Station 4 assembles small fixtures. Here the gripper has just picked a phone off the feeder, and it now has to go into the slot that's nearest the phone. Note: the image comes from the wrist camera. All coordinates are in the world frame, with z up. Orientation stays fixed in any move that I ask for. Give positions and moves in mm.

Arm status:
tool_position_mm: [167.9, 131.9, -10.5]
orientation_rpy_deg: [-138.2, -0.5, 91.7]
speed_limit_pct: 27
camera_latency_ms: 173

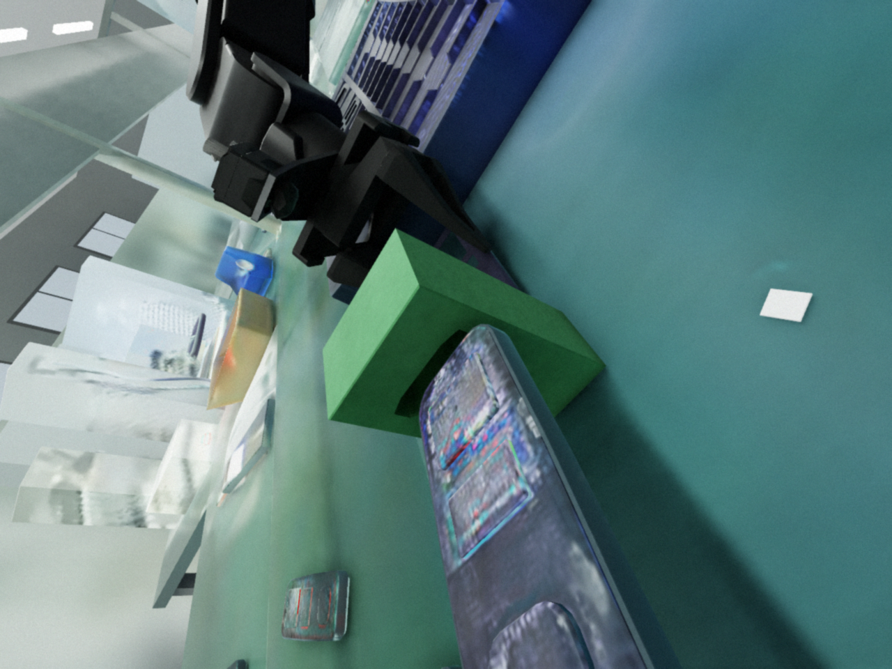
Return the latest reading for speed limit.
27%
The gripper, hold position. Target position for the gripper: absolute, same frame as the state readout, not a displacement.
[167.9, 131.9, -10.5]
